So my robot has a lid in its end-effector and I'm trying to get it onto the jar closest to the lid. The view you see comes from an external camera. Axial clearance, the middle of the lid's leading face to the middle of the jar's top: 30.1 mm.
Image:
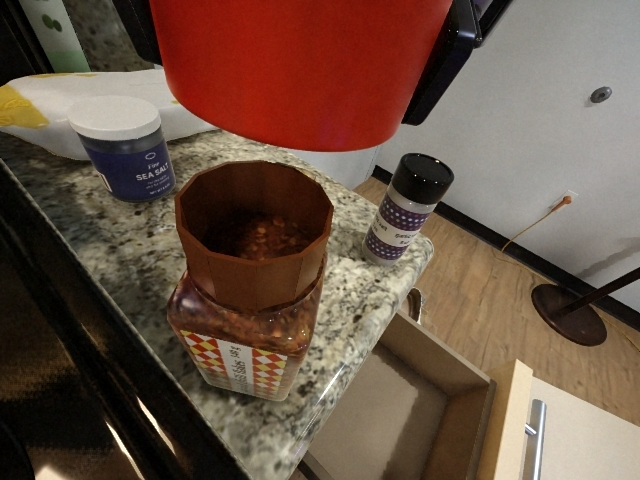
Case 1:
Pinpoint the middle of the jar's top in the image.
[259, 202]
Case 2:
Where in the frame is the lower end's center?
[291, 97]
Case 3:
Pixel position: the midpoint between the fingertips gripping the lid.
[289, 68]
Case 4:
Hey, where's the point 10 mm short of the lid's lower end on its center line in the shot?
[296, 49]
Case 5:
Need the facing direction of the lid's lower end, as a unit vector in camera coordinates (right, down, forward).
[-0.20, 0.66, 0.73]
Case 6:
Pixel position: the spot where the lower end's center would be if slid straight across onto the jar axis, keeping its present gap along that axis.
[260, 102]
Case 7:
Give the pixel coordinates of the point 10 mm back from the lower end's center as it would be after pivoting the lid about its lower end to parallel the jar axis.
[296, 49]
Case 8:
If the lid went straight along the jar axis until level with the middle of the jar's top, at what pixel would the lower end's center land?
[282, 192]
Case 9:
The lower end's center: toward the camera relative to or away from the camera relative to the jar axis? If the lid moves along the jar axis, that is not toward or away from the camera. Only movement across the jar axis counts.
Away
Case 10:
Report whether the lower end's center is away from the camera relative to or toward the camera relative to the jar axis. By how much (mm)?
6.3 mm away
